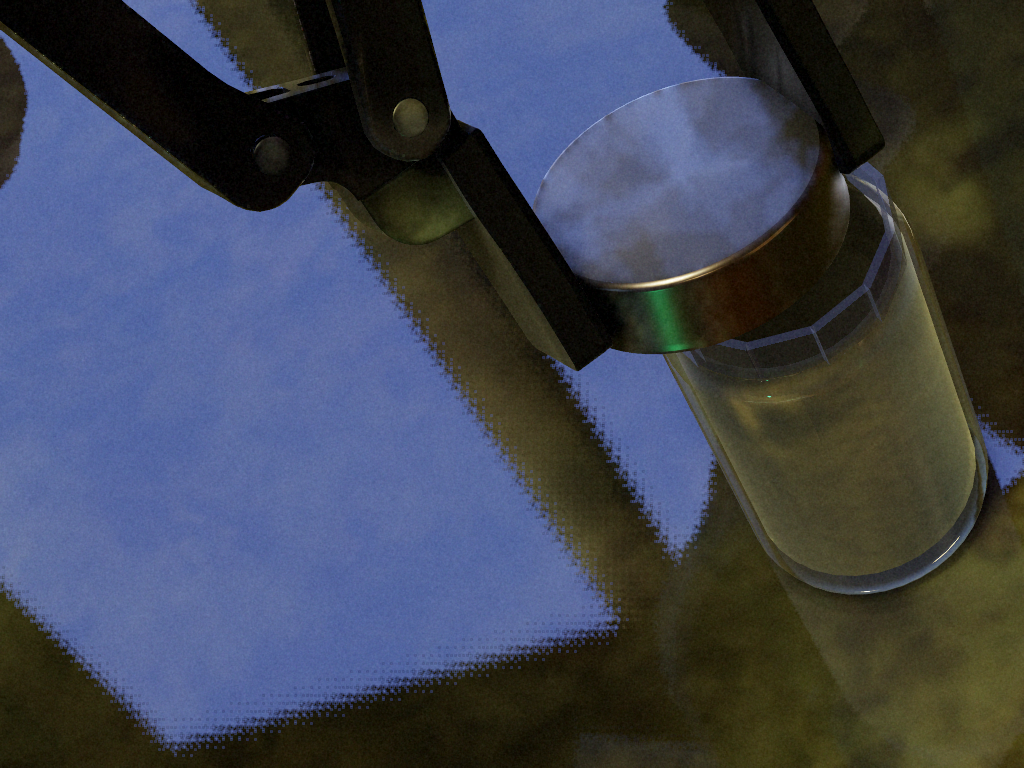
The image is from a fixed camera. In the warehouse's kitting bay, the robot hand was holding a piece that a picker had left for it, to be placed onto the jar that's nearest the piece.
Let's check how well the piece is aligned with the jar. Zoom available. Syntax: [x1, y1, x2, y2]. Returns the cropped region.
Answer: [424, 0, 1024, 600]
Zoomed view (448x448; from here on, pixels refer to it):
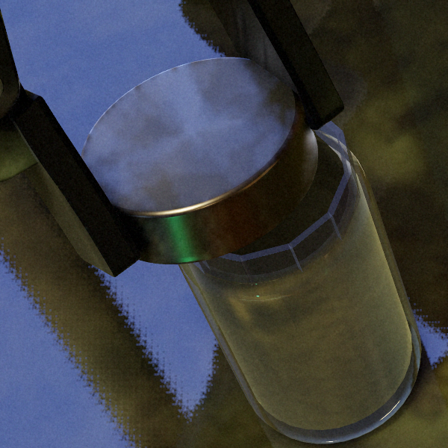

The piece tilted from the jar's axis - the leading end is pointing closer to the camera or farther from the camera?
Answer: closer

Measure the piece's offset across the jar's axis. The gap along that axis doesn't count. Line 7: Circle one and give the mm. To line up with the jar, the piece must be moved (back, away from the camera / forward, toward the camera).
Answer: Back, away from the camera, 1.6 mm

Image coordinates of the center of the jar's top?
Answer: (253,176)

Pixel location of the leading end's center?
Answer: (206,180)

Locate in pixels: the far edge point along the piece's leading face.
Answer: (177,116)

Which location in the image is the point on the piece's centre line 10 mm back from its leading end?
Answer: (191,143)

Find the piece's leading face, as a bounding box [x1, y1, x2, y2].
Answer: [98, 102, 318, 265]

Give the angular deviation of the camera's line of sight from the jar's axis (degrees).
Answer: 37 deg

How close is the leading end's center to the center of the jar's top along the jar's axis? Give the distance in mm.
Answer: 7.1 mm

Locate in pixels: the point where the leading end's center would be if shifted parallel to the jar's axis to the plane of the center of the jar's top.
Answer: (215,200)
